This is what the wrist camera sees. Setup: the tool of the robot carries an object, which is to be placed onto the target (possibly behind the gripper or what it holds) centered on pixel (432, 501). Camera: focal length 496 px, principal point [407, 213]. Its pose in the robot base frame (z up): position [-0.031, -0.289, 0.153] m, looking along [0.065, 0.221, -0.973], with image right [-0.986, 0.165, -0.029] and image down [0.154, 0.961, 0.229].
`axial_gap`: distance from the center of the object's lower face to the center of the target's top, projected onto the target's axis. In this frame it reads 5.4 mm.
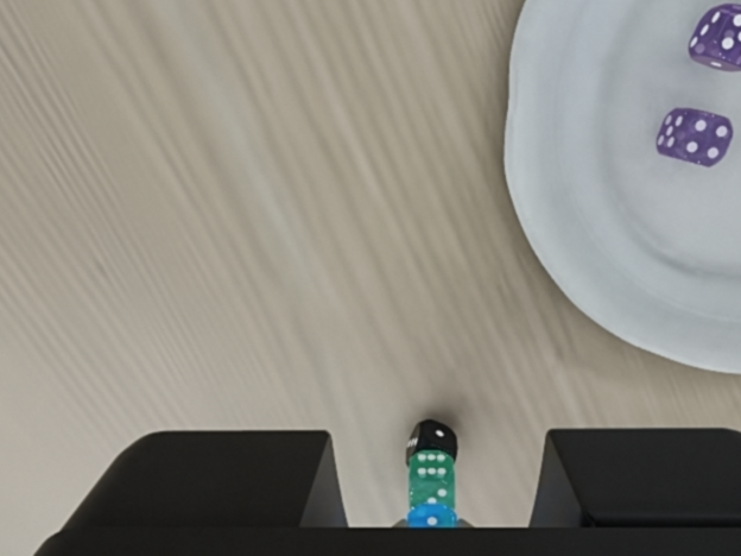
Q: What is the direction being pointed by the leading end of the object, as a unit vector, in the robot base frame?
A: [0.00, 0.01, -1.00]
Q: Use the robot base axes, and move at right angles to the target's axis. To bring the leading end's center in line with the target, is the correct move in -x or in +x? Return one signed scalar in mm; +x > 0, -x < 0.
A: -0.5
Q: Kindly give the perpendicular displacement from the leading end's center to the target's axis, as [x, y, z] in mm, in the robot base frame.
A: [-0.5, -1.7, 0.0]
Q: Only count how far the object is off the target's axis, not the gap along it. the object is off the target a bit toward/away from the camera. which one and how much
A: away, 1.8 mm
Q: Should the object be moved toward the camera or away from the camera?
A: toward the camera
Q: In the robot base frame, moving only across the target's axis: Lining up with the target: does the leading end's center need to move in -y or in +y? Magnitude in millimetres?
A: -y, 1.7 mm
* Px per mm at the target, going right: 3.4
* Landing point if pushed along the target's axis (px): [431, 506]
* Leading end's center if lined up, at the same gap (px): [432, 516]
